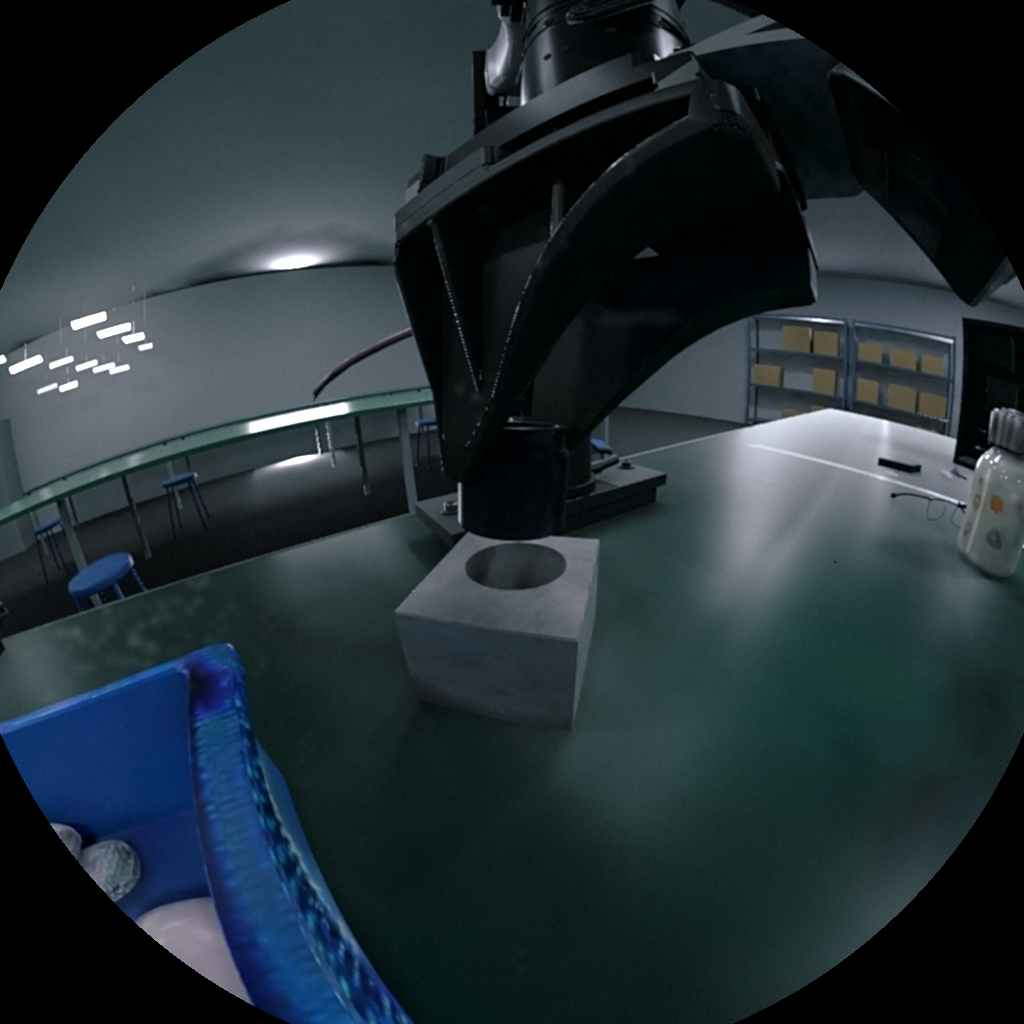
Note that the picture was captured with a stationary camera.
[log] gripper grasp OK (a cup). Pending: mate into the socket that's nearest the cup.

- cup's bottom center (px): (511, 523)
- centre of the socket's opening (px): (515, 563)
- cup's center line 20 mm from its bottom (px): (512, 469)
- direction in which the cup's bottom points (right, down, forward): [-0.02, 0.95, 0.30]
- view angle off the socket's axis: 61°
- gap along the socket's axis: 19.6 mm
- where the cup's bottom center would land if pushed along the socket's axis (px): (514, 570)
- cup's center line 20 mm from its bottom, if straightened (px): (508, 470)
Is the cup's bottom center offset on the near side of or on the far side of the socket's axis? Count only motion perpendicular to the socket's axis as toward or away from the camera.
near side
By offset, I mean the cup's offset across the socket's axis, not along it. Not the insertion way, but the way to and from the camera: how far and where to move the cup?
5.2 mm farther from the camera
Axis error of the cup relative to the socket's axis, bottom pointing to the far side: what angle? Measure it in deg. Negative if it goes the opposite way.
-3
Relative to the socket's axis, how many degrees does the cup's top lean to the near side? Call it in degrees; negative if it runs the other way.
-3
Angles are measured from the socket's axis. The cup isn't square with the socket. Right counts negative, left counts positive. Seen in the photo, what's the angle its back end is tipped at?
-4°
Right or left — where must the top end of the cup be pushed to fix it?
It must be pushed to the left.
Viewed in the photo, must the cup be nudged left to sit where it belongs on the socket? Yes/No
No
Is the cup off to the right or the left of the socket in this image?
The left
